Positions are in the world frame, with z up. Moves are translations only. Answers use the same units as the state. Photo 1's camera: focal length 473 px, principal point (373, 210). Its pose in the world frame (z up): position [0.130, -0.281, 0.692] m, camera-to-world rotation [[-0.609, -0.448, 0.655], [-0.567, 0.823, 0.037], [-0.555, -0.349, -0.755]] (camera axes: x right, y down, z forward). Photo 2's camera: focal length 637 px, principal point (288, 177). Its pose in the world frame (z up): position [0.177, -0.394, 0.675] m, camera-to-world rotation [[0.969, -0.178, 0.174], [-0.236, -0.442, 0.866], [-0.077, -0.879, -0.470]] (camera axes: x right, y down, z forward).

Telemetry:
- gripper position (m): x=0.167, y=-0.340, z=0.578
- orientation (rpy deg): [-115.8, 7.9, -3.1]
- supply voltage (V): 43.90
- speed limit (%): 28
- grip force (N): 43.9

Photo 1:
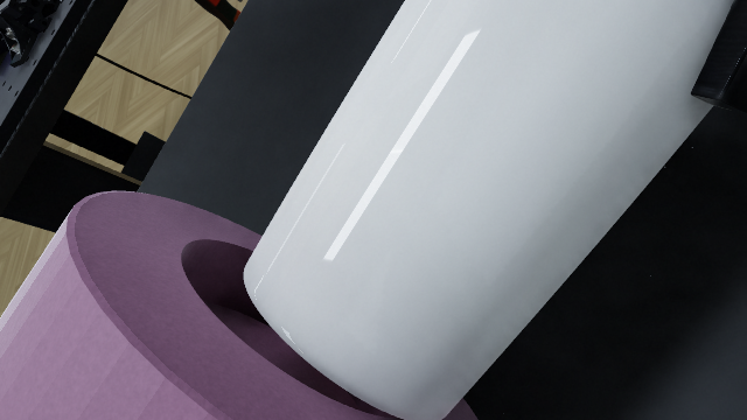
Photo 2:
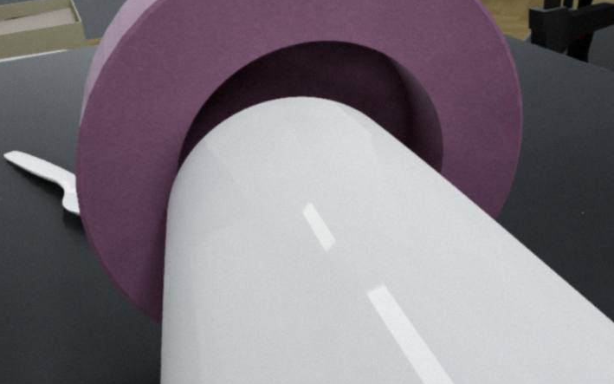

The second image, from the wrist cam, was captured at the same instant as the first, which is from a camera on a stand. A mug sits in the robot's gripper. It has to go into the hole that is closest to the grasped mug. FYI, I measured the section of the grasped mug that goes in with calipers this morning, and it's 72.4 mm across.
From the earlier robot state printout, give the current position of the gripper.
x=0.167, y=-0.340, z=0.578
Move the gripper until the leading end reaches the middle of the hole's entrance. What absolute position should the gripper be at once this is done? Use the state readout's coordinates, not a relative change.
x=0.176, y=-0.338, z=0.586
